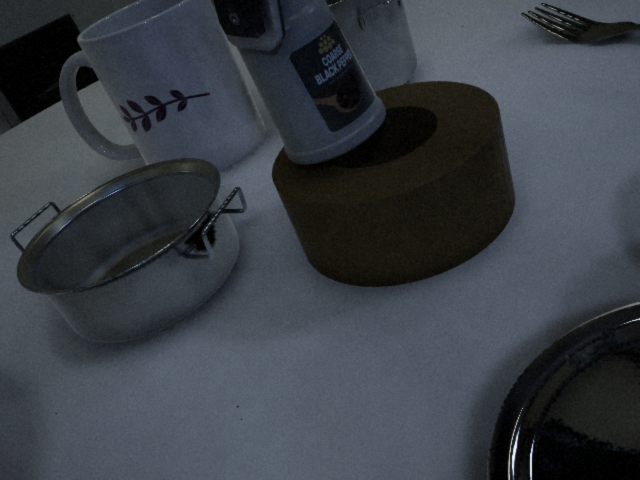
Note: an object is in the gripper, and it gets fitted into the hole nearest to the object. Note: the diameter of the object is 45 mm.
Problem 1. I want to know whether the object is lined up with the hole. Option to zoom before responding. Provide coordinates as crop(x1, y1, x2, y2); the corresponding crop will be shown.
crop(200, 0, 530, 330)
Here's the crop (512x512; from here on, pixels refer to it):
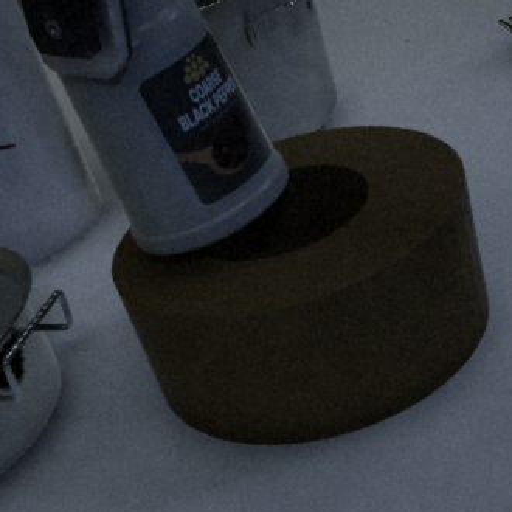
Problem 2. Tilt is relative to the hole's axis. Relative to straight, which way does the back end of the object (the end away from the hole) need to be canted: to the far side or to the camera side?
Camera side
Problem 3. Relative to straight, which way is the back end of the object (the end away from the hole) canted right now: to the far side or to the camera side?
Far side
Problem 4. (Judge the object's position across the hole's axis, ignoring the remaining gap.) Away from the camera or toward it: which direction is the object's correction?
Toward the camera.
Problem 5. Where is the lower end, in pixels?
(212,208)
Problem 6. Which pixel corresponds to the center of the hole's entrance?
(278,210)
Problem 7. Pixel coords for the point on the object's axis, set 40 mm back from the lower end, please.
(145,74)
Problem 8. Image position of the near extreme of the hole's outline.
(295,250)
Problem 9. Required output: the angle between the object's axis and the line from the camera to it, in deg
68.4°
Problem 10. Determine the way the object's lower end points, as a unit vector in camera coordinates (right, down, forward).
[0.43, 0.75, 0.49]
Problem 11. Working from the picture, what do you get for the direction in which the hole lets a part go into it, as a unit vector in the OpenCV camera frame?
[0.33, 0.77, 0.54]
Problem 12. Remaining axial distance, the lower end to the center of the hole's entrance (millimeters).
5 mm
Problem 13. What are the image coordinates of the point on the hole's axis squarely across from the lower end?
(273,193)
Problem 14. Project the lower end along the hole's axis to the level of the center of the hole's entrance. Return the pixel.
(218,225)
